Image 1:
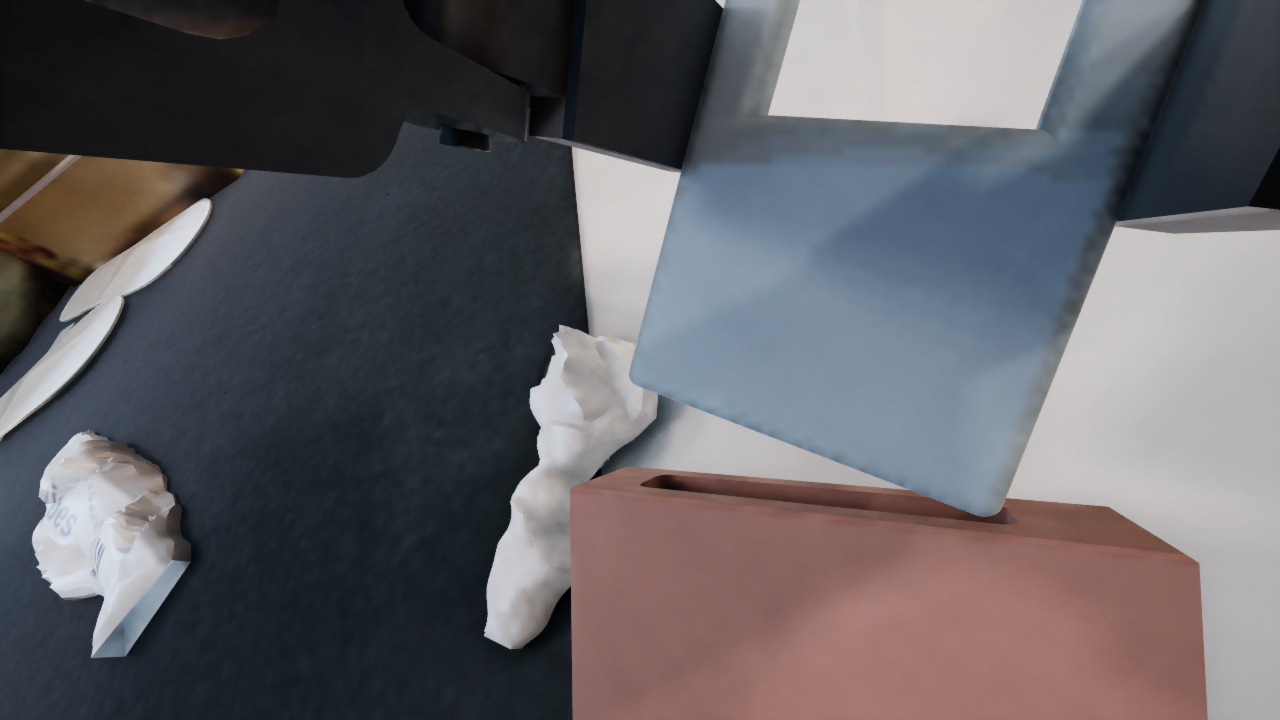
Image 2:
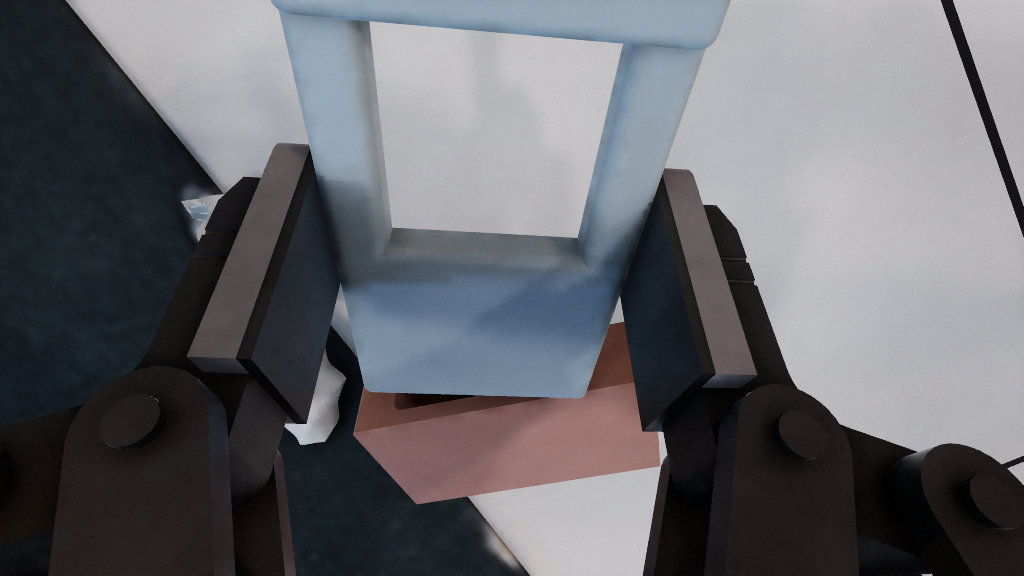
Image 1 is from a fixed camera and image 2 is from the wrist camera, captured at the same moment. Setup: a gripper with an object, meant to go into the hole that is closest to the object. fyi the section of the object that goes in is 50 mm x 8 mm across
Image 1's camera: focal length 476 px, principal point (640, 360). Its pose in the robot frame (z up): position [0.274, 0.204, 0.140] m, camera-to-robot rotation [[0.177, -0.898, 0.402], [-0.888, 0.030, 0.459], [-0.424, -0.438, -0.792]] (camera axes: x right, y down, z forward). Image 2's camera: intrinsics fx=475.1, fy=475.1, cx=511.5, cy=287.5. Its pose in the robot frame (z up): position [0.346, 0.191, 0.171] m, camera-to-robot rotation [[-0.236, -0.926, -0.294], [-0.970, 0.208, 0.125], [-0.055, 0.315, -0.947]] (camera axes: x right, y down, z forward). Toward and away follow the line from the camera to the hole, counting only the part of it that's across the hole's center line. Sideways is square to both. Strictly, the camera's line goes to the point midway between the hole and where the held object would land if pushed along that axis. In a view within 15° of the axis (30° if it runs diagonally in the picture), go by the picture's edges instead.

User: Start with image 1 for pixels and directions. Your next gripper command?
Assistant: Swing the object's tail end 18 degrees left and 5 degrees away from the camera, pivoting on its leading end. Shift the object 2 mm right and 9 mm away from the camera. Then slide it straight in.
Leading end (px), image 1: (782, 437)
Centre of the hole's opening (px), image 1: (800, 494)
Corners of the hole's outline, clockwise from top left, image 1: (635, 486), (661, 473), (1003, 504), (1022, 526)
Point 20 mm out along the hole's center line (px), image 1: (797, 365)
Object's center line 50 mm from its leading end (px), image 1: (900, 62)
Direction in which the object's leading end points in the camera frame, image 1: [-0.25, 0.96, 0.15]
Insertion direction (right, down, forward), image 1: [0.02, 1.00, -0.03]
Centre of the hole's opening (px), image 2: (491, 375)
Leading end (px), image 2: (477, 383)
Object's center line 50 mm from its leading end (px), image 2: (488, 202)
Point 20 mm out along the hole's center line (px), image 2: (468, 325)
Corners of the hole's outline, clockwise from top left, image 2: (398, 377), (588, 340), (596, 374), (392, 411)
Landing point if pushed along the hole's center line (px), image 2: (488, 406)
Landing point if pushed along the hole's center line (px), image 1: (784, 508)
